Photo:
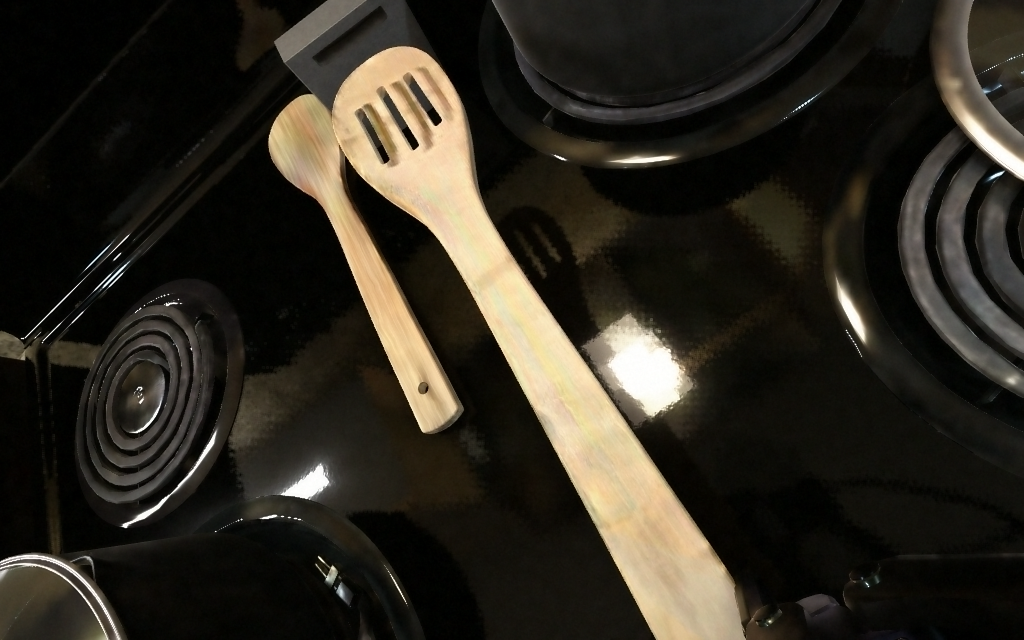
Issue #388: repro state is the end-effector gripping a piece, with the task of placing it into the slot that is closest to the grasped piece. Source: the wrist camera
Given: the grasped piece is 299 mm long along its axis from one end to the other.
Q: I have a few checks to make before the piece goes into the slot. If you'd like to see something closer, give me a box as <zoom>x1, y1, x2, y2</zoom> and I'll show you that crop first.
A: <zoom>170, 0, 590, 420</zoom>
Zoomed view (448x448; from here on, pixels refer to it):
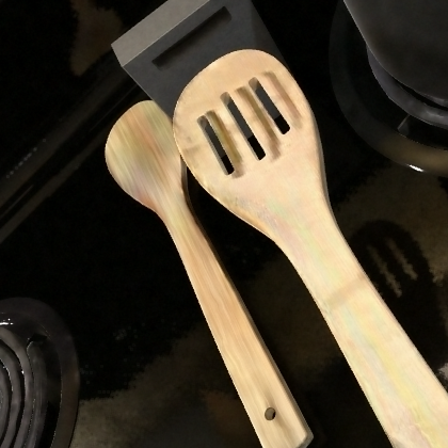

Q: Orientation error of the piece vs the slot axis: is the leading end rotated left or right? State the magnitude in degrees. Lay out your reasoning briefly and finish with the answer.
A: Leading end at (210, 70)
50 mm back along its center line: (249, 135)
If it were straight, that would be at (250, 135)
The difference has a component of 0.4 px left
At about 2.4 px/mm, that's 0.4 / 2.4 = 0.2 mm
Its tail end leans asin(0.2 / 50) = 0° that way
Answer: 0°

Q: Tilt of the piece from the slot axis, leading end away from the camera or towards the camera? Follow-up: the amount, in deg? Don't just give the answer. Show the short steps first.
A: If it were straight, the piece would be seen about 33° from end-on
It's seen about 33° from end-on
Its tail end leans 33 - 33 = 0°
Answer: 0°

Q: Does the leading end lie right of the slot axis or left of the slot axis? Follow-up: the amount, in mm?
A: 0.2 mm left

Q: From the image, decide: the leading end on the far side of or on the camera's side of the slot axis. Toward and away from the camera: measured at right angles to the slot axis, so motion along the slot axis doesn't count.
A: Camera's side

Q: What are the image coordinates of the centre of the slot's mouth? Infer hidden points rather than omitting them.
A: (193, 41)

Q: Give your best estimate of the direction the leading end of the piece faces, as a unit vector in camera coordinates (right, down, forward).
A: [-0.45, -0.77, 0.45]

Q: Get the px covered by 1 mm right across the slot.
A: 1.9

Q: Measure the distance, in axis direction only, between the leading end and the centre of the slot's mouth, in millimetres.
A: 44.1

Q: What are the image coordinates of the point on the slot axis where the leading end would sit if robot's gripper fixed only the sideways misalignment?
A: (222, 89)

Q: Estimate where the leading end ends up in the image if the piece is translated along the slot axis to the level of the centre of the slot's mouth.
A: (180, 21)
